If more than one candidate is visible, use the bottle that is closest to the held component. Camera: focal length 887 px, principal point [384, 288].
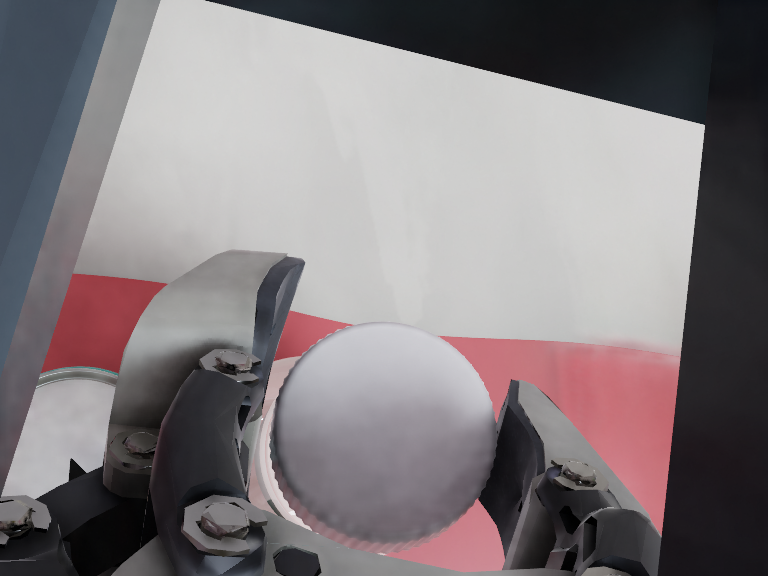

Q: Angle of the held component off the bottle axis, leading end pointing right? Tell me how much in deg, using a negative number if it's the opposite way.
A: 3

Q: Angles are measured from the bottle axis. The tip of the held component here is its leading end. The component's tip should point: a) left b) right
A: a

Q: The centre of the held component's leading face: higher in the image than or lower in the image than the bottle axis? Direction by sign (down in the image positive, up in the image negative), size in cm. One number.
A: 0.0

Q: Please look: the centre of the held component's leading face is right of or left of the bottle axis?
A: left

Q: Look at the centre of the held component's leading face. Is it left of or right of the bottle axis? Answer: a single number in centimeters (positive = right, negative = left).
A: -0.1

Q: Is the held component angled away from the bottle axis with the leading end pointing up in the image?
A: no

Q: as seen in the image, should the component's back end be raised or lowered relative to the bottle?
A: it should be lowered.
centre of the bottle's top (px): [359, 448]
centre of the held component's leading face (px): [378, 442]
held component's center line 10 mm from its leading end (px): [385, 429]
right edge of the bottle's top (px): [449, 449]
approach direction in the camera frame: [-0.20, 0.22, 0.96]
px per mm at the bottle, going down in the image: 4.6
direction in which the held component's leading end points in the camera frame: [-0.13, 0.39, 0.91]
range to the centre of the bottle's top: 19.7 cm

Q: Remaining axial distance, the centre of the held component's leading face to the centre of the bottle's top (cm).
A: Unclear when looking along the axis: roughly 2.1 to 4.2 cm. A side view would settle it.
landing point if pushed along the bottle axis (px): [355, 448]
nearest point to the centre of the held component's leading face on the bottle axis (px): [382, 442]
